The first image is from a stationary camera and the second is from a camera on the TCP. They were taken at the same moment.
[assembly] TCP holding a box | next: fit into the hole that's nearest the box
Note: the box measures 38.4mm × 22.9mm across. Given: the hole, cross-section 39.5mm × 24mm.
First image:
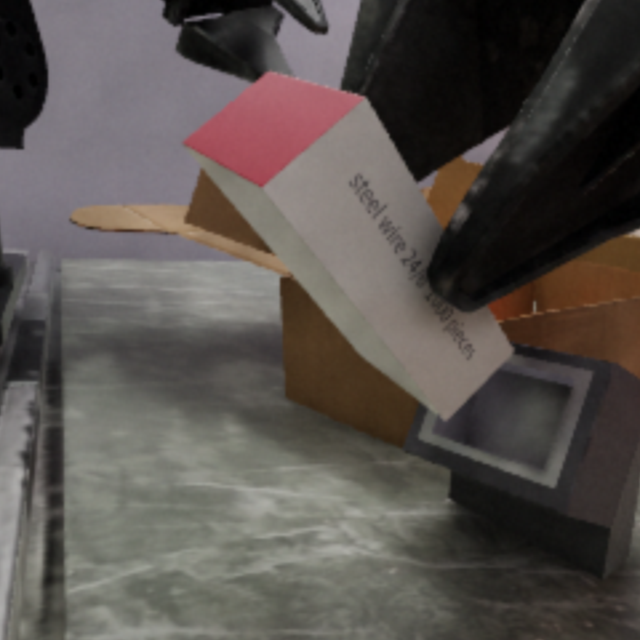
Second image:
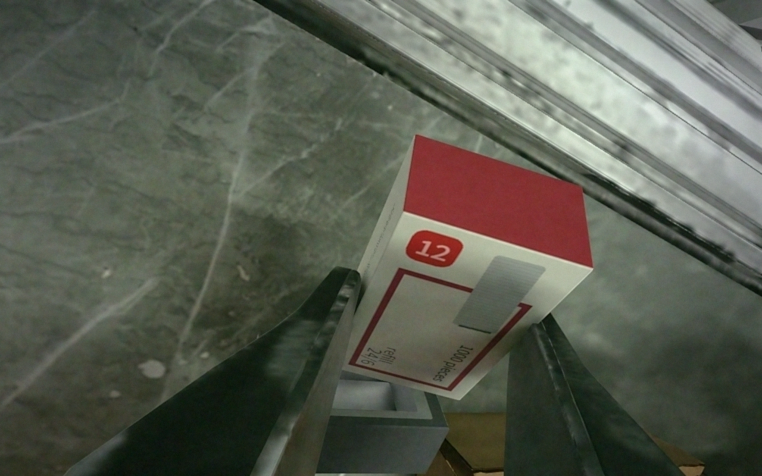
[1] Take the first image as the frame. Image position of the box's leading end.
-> (433, 353)
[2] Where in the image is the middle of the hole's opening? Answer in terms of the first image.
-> (498, 407)
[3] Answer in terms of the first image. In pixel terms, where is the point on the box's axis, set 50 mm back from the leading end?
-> (321, 198)
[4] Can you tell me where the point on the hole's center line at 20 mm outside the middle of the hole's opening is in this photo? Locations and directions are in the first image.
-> (449, 385)
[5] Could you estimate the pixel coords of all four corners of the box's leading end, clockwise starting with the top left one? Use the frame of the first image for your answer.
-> (360, 356), (422, 296), (515, 351), (446, 422)
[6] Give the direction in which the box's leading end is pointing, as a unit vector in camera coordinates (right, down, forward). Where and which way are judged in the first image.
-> [0.39, 0.59, 0.71]
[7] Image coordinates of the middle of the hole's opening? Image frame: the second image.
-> (351, 378)
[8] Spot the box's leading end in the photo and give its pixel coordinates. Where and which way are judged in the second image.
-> (400, 348)
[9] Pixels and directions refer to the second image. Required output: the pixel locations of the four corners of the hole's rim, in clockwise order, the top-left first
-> (287, 347), (400, 356), (418, 411), (292, 406)
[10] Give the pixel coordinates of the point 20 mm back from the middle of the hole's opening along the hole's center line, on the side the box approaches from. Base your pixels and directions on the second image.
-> (369, 332)
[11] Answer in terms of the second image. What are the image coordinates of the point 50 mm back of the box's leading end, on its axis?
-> (466, 249)
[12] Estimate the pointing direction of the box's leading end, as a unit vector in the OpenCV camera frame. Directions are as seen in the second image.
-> [-0.27, 0.60, 0.76]
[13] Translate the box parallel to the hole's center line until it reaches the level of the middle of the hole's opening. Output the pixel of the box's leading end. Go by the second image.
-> (380, 396)
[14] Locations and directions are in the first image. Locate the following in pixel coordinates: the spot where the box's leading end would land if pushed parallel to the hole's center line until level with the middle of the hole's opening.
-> (483, 378)
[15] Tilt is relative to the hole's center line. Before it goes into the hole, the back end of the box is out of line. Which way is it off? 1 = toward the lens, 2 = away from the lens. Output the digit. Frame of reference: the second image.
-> 1
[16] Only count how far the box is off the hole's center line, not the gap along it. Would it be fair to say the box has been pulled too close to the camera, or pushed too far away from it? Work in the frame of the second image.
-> pulled
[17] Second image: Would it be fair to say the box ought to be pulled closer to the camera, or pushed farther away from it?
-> pushed
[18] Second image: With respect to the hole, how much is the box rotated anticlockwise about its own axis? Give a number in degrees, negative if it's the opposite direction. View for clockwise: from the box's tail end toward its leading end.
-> -14.4
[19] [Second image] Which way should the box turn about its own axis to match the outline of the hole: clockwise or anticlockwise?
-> Anticlockwise
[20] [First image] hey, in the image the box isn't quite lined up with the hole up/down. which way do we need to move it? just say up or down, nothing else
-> down
